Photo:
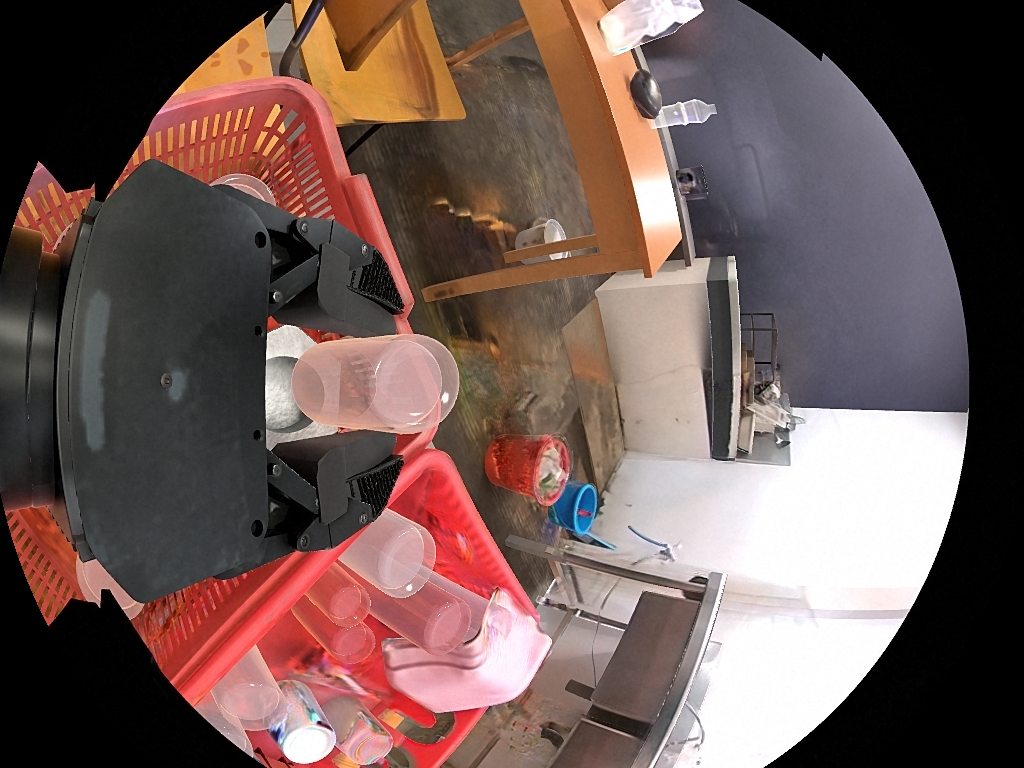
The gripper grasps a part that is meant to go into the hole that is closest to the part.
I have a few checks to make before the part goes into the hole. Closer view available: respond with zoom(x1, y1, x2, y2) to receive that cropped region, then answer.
zoom(180, 230, 450, 500)
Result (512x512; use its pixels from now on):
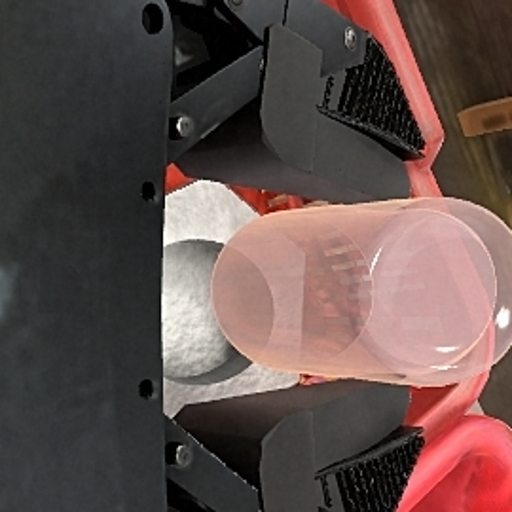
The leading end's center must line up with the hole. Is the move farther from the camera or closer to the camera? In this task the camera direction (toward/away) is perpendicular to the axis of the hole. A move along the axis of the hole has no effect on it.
Closer
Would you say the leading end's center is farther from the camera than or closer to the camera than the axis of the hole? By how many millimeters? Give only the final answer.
18.7 mm farther
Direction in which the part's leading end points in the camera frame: [-0.79, -0.02, 0.62]
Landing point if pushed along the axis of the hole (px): (243, 287)
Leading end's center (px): (297, 290)
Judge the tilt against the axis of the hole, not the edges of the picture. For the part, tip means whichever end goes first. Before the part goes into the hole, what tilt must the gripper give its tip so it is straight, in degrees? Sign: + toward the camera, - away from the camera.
+2°
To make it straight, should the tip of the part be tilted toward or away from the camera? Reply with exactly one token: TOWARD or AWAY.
TOWARD
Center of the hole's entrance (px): (200, 312)
